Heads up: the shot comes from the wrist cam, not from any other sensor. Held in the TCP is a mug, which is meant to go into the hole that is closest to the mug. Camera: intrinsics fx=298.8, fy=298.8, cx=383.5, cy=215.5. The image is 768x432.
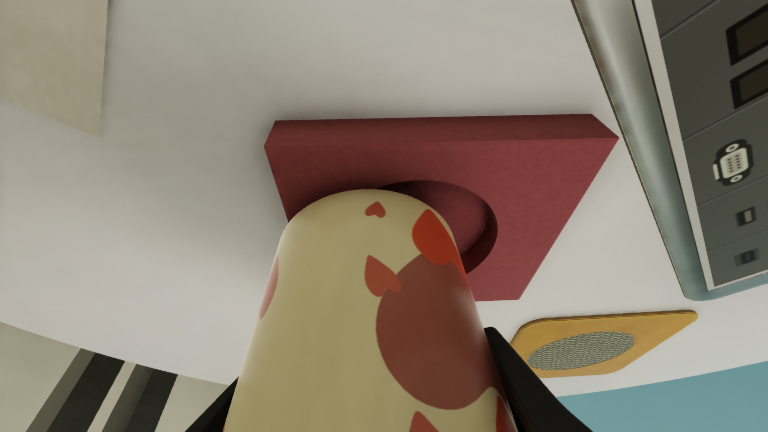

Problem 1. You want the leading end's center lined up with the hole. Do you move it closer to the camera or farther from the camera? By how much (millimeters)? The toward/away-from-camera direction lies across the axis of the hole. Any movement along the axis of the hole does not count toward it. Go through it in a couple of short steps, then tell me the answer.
Leading end at [368, 253], hole at [412, 246]
Gap along the axis ≈ 3.7 mm
Pushed straight in, it lands at [368, 247]
Its miss has a component of 2.1 px closer to the camera
Scale that way ≈ 1.31 px/mm
Offset = 2.1 / 1.31 = 1.6 mm
=> Farther, 1.6 mm
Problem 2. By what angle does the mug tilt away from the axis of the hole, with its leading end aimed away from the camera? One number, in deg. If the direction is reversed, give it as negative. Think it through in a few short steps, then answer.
If it were straight, the mug would be seen about 52° from end-on
It's seen about 49° from end-on
Its tail end leans 52 - 49 = 3° closer to the camera, so its leading end points farther from the camera
=> +3
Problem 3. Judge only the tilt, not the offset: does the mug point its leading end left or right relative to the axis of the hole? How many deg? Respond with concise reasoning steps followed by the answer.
Leading end at [368, 253]
50 mm back along its center line: [370, 363]
If it were straight, that would be at [369, 366]
The difference has a component of 1.8 px right
At about 2.84 px/mm, that's 1.8 / 2.84 = 0.6 mm
Its tail end leans asin(0.6 / 50) = 1° that way, so its leading end points left
=> Left, 1°
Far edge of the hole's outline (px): [411, 290]
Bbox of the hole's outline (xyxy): [327, 180, 497, 291]
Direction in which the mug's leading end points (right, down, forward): [-0.05, -0.67, 0.74]
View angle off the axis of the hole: 51°
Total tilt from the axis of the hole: 3°
